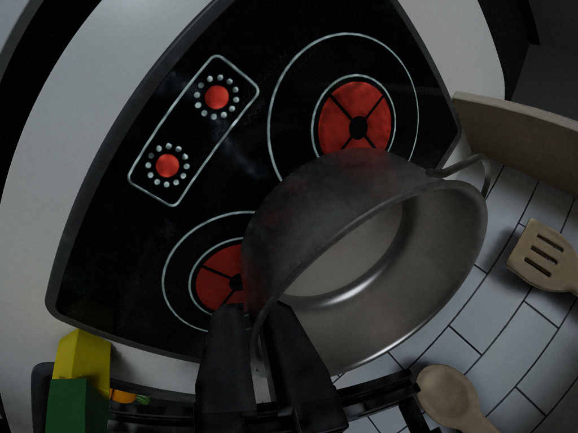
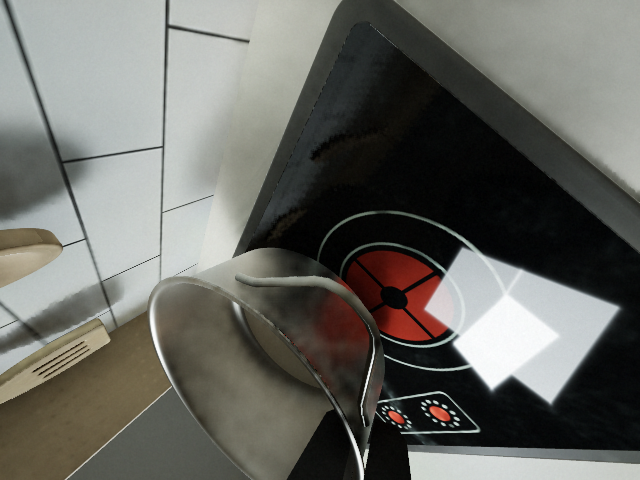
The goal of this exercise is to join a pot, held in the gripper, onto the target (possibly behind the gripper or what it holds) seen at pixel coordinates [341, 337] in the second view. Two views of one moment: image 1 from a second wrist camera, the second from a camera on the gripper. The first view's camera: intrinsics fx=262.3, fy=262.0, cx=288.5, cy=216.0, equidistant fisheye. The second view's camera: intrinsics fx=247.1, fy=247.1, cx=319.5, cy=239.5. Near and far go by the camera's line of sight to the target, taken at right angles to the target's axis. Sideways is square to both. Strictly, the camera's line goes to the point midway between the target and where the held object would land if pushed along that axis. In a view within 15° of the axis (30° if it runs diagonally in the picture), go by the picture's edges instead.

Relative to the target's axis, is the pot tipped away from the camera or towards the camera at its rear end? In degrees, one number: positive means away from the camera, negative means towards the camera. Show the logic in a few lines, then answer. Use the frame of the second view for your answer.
If it were straight, the pot would be seen about 61° from end-on
It's seen about 53° from end-on
Its rear end leans 61 - 53 = 8° towards the camera, so its leading end points away from the camera
=> -8

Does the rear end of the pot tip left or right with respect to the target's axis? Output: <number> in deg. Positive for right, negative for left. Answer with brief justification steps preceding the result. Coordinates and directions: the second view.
Leading end at (298, 327)
50 mm back along its center line: (236, 397)
If it were straight, that would be at (233, 401)
The difference has a component of 1.1 px right
At about 2.23 px/mm, that's 1.1 / 2.23 = 0.5 mm
Its rear end leans asin(0.5 / 50) = 1° that way, so its leading end points left
=> 1

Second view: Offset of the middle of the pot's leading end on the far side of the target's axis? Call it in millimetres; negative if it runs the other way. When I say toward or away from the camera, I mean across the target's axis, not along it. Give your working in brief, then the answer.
The second view: leading end at (298, 327), target at (341, 337)
The first view: leading end at (336, 238), target at (292, 202)
Let g be the gap along the axis, d the offset away from the second view's camera, and s the offset to the right in the second view
s ≈ -24.7 mm
In the second view it looks 11.0 mm out along the axis: 0.84 g + 0.54 d + 0.05 s = 11.0
In the first view it looks -1.0 mm across the axis (down is positive): -0.97 d + 0.26 s = -1.0
Solving: g = 18.2 mm, d = -5.6 mm
=> -5.6

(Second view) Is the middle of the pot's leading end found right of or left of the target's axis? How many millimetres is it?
24.7 mm left
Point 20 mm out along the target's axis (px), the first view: (310, 217)
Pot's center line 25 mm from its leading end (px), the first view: (359, 269)
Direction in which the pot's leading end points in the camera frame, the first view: [-0.33, -0.54, 0.78]
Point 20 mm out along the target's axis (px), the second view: (325, 361)
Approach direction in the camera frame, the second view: [0.55, -0.44, 0.71]
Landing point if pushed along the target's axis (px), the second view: (315, 308)
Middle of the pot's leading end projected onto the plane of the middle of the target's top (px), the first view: (320, 224)
